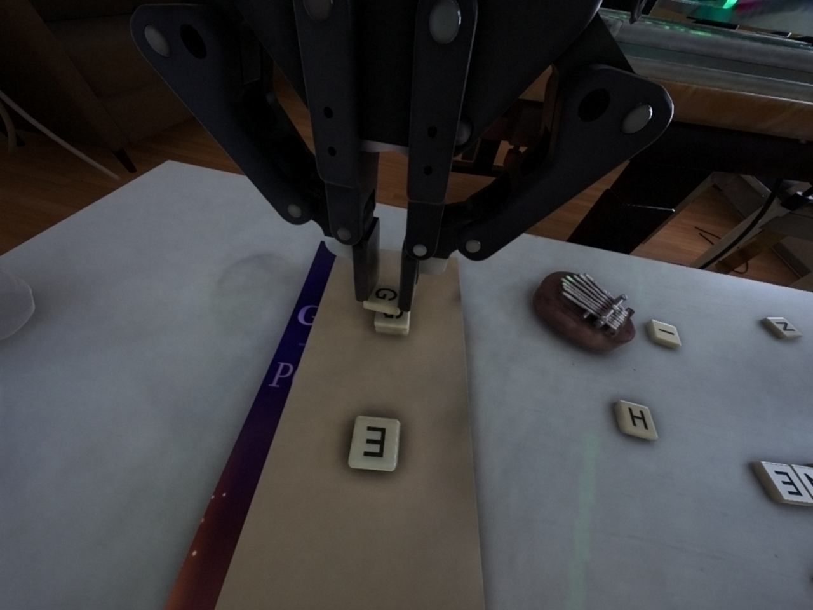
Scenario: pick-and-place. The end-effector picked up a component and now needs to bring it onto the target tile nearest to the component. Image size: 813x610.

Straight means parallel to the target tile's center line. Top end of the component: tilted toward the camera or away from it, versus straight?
Away

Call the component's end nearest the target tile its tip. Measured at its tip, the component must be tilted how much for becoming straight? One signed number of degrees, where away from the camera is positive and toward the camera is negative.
+15°

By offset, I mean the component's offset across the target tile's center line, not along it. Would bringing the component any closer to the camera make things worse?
Yes

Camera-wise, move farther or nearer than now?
Farther

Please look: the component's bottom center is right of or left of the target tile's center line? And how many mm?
4.9 mm left

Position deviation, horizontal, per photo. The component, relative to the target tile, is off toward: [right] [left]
Left

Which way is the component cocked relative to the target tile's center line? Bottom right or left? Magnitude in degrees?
2° left

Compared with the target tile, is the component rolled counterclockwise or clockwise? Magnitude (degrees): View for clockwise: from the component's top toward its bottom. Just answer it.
8° clockwise

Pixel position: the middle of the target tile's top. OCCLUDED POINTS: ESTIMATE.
(393, 310)

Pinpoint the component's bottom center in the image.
(384, 301)

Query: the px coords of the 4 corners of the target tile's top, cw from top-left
(378, 295), (410, 299), (408, 326), (373, 322)

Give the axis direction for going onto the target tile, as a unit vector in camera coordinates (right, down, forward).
[-0.10, 0.59, 0.80]

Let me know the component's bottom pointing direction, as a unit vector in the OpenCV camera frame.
[-0.13, 0.78, 0.62]

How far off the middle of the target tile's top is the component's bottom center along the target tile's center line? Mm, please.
9.8 mm

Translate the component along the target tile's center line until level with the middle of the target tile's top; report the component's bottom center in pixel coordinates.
(384, 311)
